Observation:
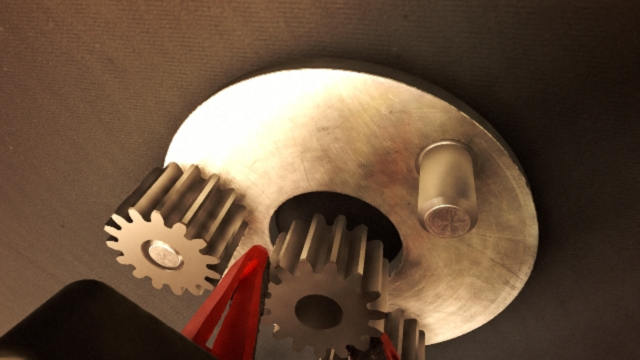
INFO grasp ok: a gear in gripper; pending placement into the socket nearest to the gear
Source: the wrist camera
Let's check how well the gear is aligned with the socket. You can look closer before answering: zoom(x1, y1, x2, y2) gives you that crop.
zoom(200, 130, 430, 360)
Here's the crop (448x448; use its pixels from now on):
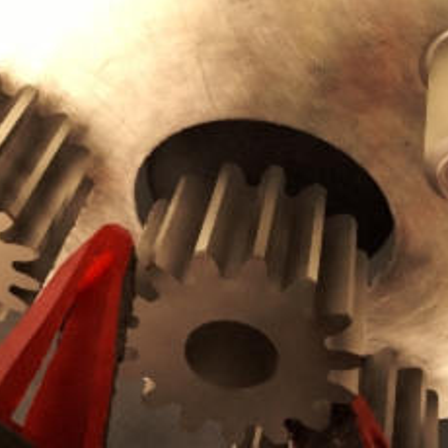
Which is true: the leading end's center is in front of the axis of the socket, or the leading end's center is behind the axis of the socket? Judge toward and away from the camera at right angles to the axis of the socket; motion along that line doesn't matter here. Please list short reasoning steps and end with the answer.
Leading end at (253, 255), socket at (260, 223)
Gap along the axis ≈ 5.5 mm
Pushed straight in, it lands at (259, 234)
Its miss has a component of 11.2 px away from the viewer
Scale that way ≈ 3.48 px/mm
Offset = 11.2 / 3.48 = 3.2 mm
So: Behind
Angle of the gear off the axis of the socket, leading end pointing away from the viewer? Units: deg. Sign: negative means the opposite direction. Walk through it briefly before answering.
If it were straight, the gear would be seen about 50° from end-on
It's seen about 40° from end-on
Its back end leans 50 - 40 = 10° toward the viewer, so its leading end points away from the viewer
So: 10
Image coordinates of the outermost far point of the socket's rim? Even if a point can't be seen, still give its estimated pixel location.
(239, 301)
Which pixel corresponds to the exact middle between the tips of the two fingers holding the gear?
(245, 311)
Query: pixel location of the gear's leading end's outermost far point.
(233, 334)
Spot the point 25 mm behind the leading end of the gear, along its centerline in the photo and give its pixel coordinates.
(232, 354)
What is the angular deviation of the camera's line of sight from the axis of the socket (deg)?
48 degrees
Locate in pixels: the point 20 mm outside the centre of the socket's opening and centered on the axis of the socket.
(238, 306)
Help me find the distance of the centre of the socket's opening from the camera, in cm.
15.4 cm
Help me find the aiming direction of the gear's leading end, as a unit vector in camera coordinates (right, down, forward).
[0.16, -0.46, 0.87]
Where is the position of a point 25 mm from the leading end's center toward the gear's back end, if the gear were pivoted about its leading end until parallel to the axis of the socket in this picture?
(223, 369)
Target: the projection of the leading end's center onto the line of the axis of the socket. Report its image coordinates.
(254, 244)
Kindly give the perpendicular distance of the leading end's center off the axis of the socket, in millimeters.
3.2 mm
